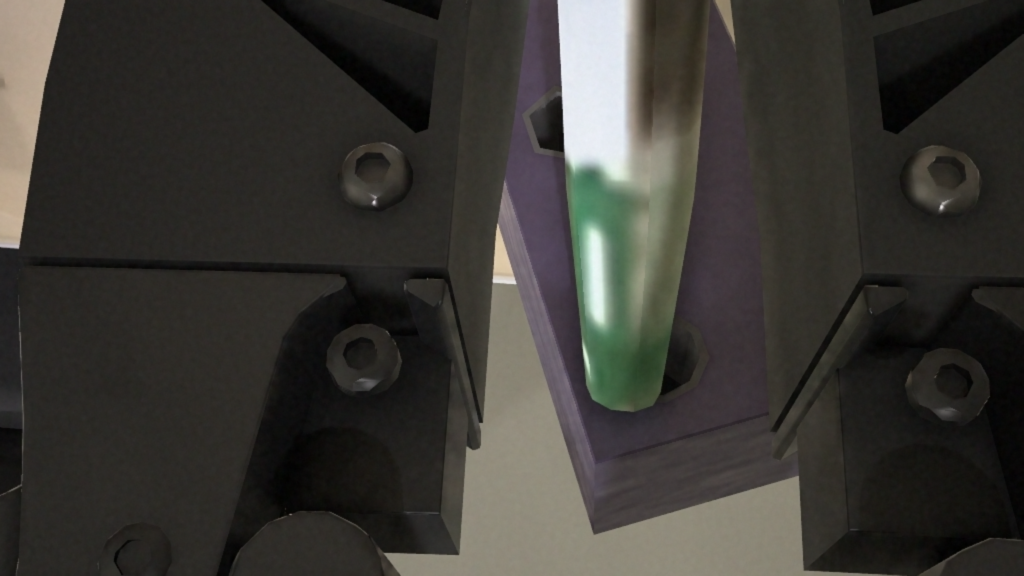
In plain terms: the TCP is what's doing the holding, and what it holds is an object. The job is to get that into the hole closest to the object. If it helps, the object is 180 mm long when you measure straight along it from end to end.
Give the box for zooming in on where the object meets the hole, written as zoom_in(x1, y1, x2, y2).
zoom_in(460, 140, 870, 550)
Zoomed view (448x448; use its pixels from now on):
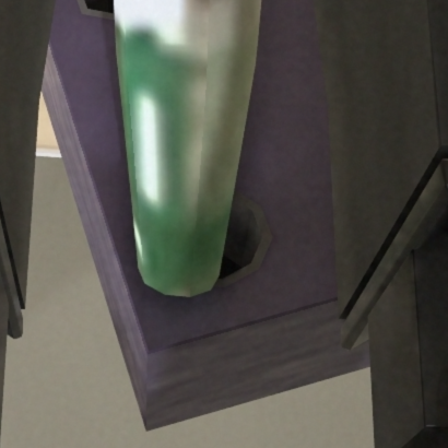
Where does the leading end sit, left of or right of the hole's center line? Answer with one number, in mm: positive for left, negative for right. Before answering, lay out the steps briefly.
Leading end at (178, 275), hole at (207, 235)
Gap along the axis ≈ 2.5 mm
Pushed straight in, it lands at (178, 282)
Its miss has a component of 24.5 px left
Scale that way ≈ 8.59 px/mm
Offset = 24.5 / 8.59 = 2.9 mm
Final answer: 2.9
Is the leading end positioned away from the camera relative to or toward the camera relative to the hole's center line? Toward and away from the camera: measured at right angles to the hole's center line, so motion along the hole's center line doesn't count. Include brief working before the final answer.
Leading end at (178, 275), hole at (207, 235)
Gap along the axis ≈ 2.5 mm
Pushed straight in, it lands at (178, 282)
Its miss has a component of 50.2 px toward the camera
Scale that way ≈ 7.97 px/mm
Offset = 50.2 / 7.97 = 6.3 mm
Final answer: Toward
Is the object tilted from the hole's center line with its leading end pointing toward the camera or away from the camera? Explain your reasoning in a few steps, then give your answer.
If it were straight, the object would be seen about 20° from end-on
It's seen about 44° from end-on
Its rear end leans 44 - 20 = 24° away from the camera, so its leading end points toward the camera
Final answer: Toward
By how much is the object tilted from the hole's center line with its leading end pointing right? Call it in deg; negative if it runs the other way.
3
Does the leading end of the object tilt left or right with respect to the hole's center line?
Right
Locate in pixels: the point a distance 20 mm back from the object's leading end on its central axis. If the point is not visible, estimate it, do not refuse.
(181, 141)
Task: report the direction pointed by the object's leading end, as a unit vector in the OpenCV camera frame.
[0.05, 0.76, 0.65]
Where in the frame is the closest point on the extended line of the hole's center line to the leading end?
(208, 227)
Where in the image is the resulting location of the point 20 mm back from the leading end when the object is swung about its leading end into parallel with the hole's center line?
(184, 205)
